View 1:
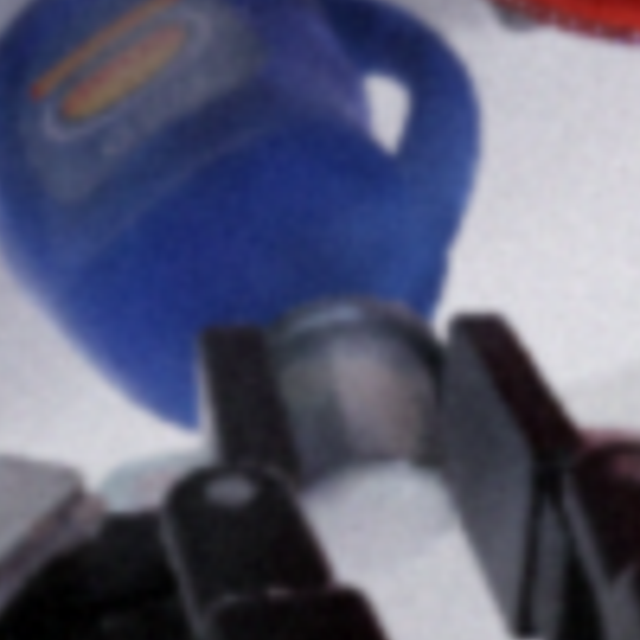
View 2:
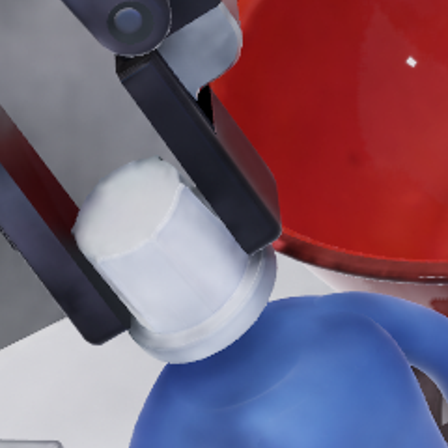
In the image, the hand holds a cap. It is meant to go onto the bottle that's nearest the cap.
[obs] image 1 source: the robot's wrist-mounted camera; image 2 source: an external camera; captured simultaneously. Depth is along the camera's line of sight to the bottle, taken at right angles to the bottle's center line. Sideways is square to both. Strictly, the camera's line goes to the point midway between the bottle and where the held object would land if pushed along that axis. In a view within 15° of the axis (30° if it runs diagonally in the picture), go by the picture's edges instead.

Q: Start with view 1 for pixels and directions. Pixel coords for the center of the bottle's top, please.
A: (312, 343)
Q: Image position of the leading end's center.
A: (341, 376)
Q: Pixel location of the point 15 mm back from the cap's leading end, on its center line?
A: (358, 464)
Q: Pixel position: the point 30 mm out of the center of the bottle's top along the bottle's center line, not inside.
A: (404, 478)
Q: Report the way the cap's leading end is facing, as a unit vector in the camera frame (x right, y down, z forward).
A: [0.01, -0.61, 0.79]
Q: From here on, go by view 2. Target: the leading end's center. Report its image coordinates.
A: (207, 295)
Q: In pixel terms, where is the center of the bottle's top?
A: (237, 357)
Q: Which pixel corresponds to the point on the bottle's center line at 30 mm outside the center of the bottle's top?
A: (171, 210)
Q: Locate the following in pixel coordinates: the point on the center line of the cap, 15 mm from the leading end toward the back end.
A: (156, 240)
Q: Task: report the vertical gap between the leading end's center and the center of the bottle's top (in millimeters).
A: 11
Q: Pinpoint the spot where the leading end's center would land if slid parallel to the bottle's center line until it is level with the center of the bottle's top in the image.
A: (231, 350)
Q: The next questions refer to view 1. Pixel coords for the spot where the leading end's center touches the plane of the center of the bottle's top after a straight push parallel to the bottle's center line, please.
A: (308, 329)
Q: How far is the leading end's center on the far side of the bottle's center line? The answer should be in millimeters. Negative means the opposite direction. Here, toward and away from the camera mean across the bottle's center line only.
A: -2
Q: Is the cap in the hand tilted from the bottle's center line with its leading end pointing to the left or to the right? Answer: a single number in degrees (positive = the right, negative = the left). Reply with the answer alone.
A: 16
